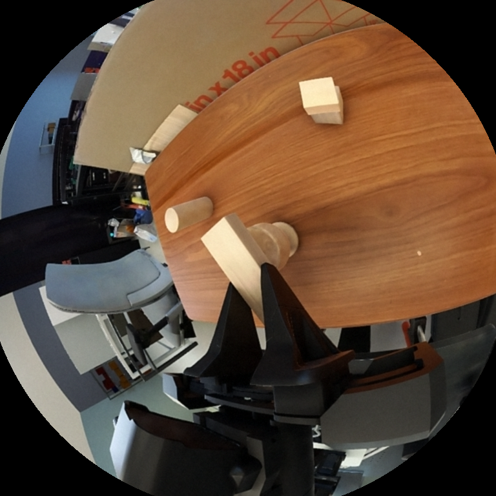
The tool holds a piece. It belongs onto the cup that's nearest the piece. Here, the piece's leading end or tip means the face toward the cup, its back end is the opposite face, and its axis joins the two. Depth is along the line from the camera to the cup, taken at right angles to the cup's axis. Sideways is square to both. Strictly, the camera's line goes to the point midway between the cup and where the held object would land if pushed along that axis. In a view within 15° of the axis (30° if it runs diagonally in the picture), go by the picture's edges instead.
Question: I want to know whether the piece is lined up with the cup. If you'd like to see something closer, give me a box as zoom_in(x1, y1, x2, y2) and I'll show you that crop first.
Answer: zoom_in(140, 160, 340, 360)
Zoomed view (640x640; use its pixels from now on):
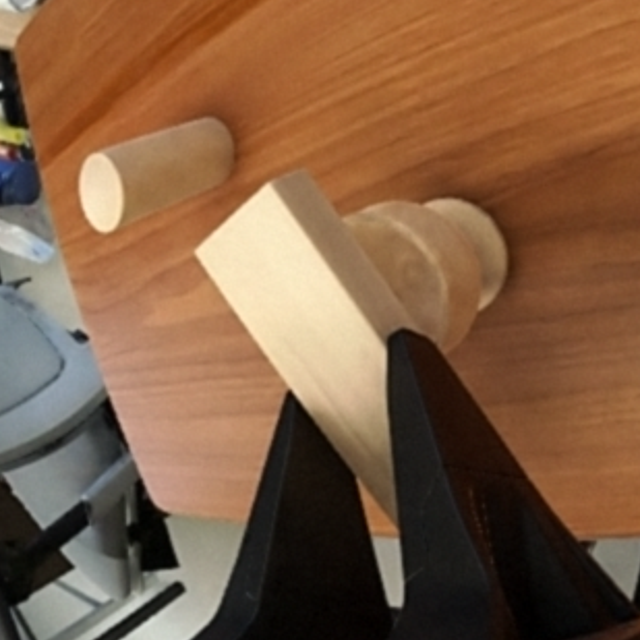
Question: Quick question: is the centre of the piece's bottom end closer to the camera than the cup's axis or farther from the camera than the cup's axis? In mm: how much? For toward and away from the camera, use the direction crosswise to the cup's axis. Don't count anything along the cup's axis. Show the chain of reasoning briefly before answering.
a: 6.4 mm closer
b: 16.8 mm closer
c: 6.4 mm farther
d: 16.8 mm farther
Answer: Leading end at (376, 358), cup at (369, 300)
Gap along the axis ≈ 18.6 mm
Pushed straight on, it lands at (412, 334)
Its miss has a component of 20.1 px closer to the camera
Scale that way ≈ 3.15 px/mm
Offset = 20.1 / 3.15 = 6.4 mm
So: a
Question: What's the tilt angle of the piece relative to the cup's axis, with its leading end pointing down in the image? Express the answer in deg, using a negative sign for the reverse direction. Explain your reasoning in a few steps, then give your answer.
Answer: Leading end at (376, 358)
10 mm back along its center line: (357, 379)
If it were straight, that would be at (353, 374)
The difference has a component of 6.8 px down in the image
At about 4.52 px/mm, that's 6.8 / 4.52 = 1.5 mm
Its back end leans asin(1.5 / 10) = 9° that way, so its leading end points up in the image
So: -9
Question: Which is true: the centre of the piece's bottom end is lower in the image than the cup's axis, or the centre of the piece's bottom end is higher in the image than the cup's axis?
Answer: lower
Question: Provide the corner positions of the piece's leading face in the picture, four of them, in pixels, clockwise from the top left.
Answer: (230, 232), (305, 166), (526, 484), (432, 512)
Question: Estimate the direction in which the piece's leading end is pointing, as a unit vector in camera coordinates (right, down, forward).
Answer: [0.46, -0.36, 0.81]
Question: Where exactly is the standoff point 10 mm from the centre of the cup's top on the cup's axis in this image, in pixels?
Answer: (348, 310)
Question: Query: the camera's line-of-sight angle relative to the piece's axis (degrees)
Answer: 39
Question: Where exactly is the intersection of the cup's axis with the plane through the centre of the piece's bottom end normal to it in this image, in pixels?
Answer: (329, 320)
